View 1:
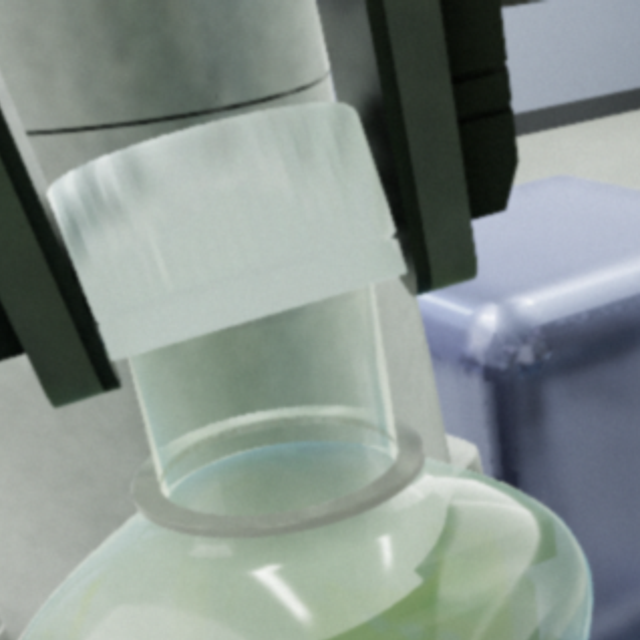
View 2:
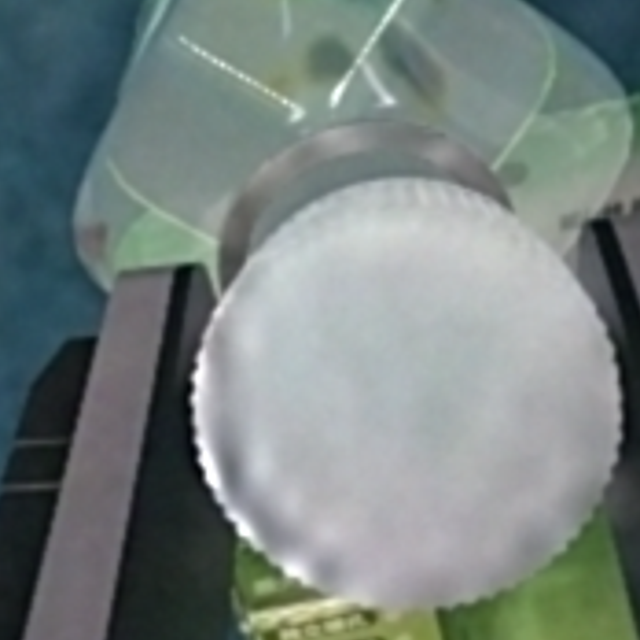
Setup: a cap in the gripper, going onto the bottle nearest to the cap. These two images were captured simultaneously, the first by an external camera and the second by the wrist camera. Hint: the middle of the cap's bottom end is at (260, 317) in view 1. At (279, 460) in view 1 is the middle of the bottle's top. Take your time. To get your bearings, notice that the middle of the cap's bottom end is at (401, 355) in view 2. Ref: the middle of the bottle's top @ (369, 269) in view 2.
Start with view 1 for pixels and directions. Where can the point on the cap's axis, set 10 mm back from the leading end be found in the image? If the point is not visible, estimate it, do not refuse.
(227, 221)

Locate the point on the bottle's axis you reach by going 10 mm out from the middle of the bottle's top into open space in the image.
(263, 375)

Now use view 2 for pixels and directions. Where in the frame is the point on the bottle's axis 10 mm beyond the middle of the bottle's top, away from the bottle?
(381, 317)

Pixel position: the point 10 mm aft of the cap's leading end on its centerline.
(401, 390)

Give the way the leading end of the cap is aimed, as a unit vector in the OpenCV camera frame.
[0.13, -0.23, 0.96]

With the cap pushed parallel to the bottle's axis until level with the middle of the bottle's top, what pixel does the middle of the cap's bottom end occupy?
(377, 270)

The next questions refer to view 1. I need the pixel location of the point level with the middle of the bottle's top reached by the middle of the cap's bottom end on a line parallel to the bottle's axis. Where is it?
(287, 460)

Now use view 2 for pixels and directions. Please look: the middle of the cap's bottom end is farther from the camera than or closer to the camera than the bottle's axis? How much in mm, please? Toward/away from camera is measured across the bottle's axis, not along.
0 mm

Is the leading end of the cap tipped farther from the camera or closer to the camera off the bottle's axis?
farther

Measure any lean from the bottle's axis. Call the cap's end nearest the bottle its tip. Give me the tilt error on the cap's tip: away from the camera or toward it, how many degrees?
Away from the camera, 18°

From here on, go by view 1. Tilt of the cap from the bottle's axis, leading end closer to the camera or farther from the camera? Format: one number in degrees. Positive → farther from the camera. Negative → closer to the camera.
-17

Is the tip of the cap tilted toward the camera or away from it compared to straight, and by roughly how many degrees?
Toward the camera, 17°
